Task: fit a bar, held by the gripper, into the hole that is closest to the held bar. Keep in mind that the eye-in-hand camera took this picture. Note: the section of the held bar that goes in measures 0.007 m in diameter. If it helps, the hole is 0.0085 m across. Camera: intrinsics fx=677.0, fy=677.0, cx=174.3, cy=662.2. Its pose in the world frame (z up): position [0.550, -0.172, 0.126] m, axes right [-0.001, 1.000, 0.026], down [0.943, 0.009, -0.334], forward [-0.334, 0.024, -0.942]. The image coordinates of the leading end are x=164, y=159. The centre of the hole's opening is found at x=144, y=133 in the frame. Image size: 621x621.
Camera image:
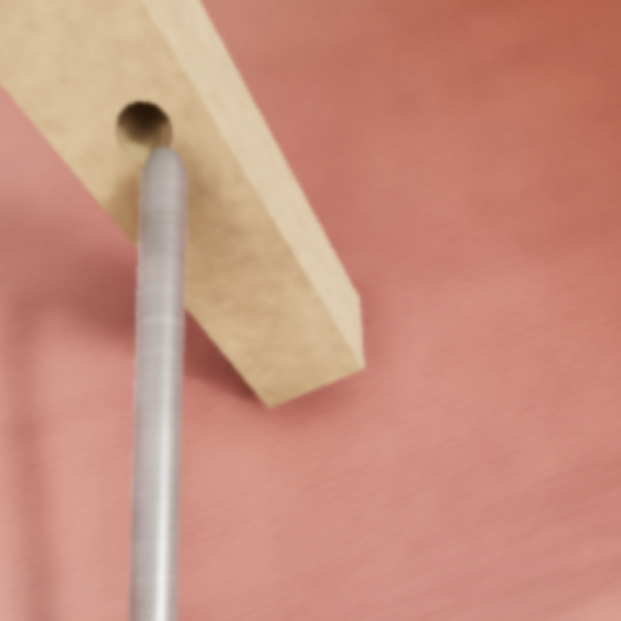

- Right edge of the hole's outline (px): x=172, y=137
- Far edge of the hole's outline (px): x=142, y=162

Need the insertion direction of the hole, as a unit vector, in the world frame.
[-1.00, 0.04, 0.00]
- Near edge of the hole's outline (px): x=146, y=101
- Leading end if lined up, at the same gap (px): x=142, y=147

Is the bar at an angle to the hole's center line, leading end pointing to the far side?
No
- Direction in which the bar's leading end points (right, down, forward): [0.02, -1.00, 0.06]

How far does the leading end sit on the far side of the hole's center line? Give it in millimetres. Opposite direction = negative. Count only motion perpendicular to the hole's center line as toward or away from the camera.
1.3

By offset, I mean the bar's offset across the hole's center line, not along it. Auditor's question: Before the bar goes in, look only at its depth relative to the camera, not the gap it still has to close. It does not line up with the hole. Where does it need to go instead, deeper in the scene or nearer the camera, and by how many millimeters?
Nearer the camera, 1.3 mm

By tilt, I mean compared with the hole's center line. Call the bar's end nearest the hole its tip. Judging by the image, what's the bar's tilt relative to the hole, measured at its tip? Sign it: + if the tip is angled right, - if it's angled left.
-3°

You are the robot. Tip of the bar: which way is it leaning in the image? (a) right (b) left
b

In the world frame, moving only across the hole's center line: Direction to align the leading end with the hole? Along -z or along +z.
+z
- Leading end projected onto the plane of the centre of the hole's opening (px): x=165, y=145

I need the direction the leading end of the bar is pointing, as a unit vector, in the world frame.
[-0.96, 0.02, 0.28]
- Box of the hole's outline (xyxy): [115, 100, 172, 162]
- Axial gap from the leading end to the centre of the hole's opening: 3.0 mm
